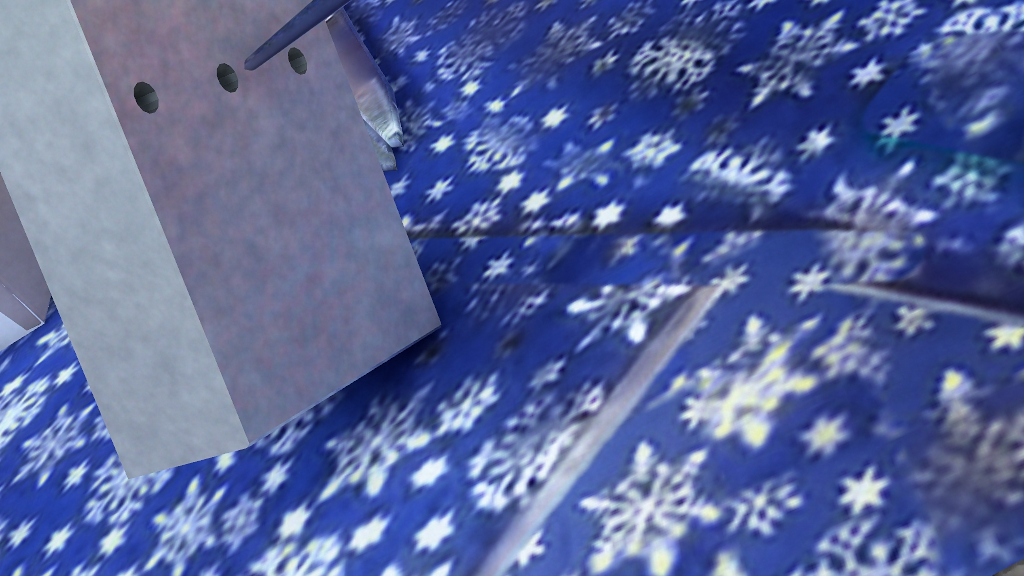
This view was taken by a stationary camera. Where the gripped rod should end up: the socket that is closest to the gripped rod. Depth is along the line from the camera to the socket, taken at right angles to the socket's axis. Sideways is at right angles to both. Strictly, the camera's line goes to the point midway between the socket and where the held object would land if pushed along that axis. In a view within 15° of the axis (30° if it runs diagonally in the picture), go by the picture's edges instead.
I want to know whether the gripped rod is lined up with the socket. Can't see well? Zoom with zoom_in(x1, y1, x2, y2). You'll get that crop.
zoom_in(180, 0, 330, 150)
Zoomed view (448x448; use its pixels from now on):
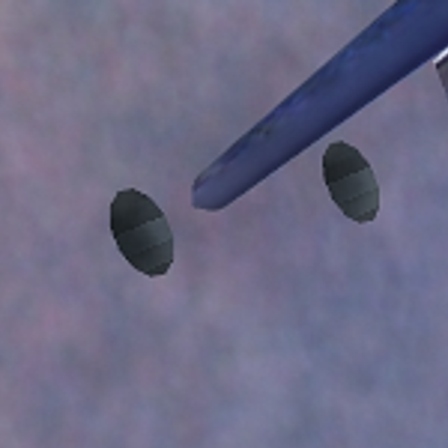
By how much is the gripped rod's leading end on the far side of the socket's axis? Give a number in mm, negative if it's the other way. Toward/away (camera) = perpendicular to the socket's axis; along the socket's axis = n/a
-0.1
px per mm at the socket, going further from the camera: 10.8
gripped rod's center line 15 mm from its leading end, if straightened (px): (398, 116)
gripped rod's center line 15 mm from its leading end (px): (397, 42)
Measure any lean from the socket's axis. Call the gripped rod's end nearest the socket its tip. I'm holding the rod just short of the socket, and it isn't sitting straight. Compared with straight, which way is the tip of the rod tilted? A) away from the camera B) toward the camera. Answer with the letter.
B
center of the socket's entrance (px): (142, 232)
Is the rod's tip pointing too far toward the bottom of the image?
Yes
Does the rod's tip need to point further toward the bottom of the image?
No
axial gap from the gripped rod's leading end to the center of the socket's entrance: 4.0 mm
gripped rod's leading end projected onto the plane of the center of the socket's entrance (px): (139, 229)
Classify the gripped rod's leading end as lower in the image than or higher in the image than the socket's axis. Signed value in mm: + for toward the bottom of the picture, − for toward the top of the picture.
-0.2
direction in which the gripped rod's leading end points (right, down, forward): [-0.79, 0.57, 0.22]
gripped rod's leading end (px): (192, 206)
